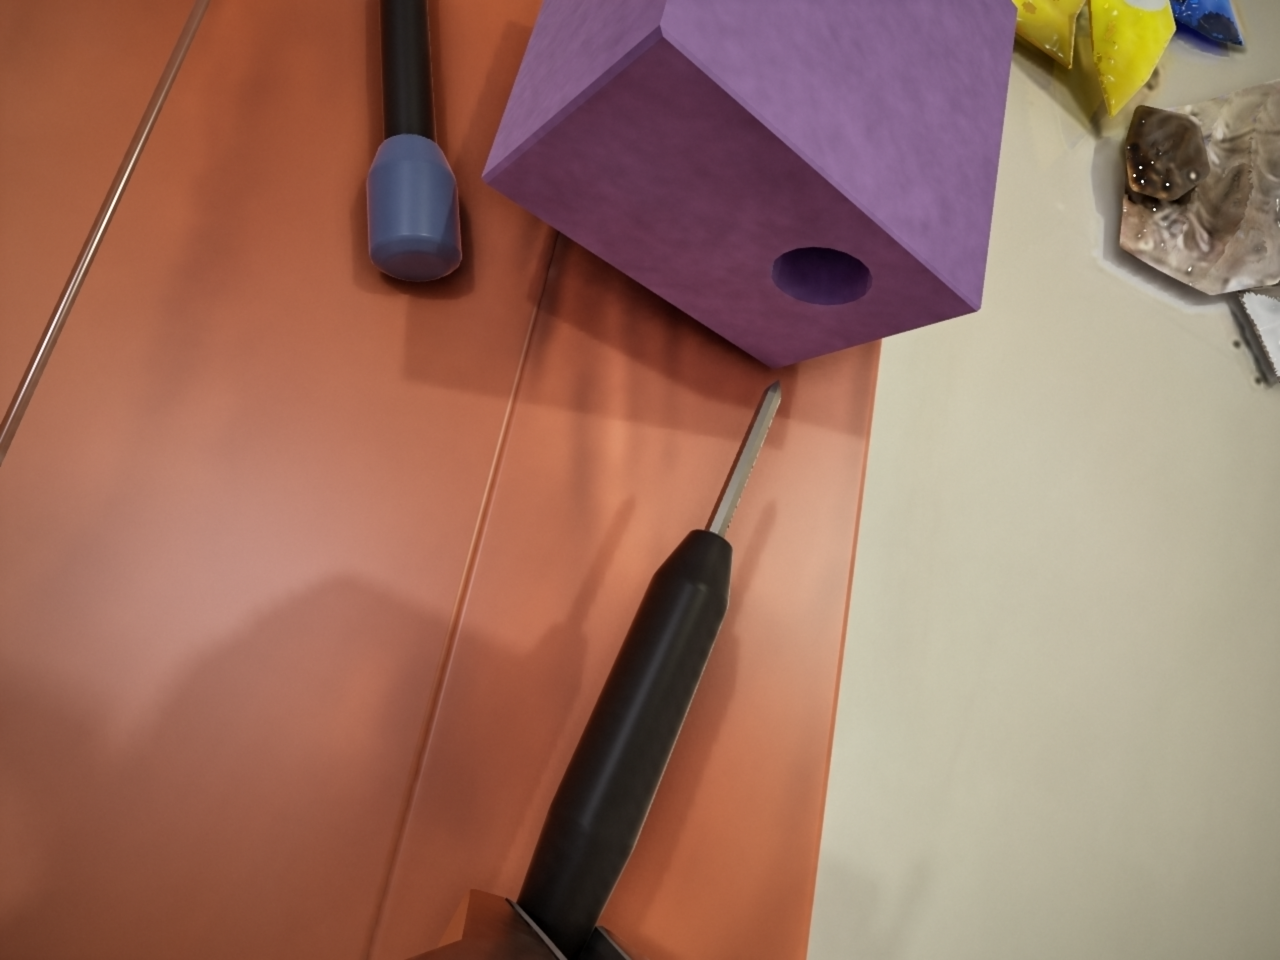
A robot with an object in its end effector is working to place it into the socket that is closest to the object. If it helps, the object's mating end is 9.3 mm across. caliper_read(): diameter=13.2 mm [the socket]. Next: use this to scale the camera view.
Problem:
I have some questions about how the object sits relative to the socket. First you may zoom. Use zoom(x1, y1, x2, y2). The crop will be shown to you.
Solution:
zoom(560, 180, 1130, 750)
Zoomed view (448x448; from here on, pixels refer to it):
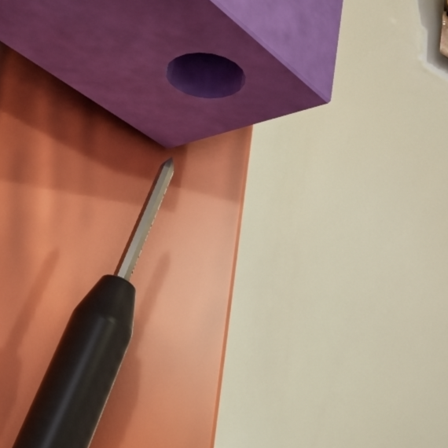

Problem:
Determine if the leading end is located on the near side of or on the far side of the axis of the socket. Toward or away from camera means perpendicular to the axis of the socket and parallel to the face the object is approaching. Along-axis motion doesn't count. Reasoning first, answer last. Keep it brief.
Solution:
Leading end at (172, 156), socket at (204, 76)
Gap along the axis ≈ 16.0 mm
Pushed straight in, it lands at (189, 69)
Its miss has a component of 4.7 px to the near side
Scale that way ≈ 3.45 px/mm
Offset = 4.7 / 3.45 = 1.4 mm
=> Near side

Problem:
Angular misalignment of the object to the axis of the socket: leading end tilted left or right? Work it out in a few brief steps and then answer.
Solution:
Leading end at (172, 156)
30 mm back along its center line: (99, 329)
If it were straight, that would be at (134, 342)
The difference has a component of 36.3 px left
At about 7.04 px/mm, that's 36.3 / 7.04 = 5.2 mm
Its back end leans asin(5.2 / 30) = 10° that way, so its leading end points right
=> Right

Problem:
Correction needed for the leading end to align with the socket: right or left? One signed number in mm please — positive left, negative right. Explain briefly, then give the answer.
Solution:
Leading end at (172, 156), socket at (204, 76)
Gap along the axis ≈ 16.0 mm
Pushed straight in, it lands at (189, 69)
Its miss has a component of 16.3 px left
Scale that way ≈ 6.13 px/mm
Offset = 16.3 / 6.13 = 2.7 mm
=> -2.7

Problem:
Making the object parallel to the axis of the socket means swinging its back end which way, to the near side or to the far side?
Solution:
Far side

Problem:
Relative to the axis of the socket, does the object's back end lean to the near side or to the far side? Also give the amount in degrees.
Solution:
4° to the near side

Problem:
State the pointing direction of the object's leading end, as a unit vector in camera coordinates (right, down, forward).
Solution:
[0.40, -0.86, 0.32]
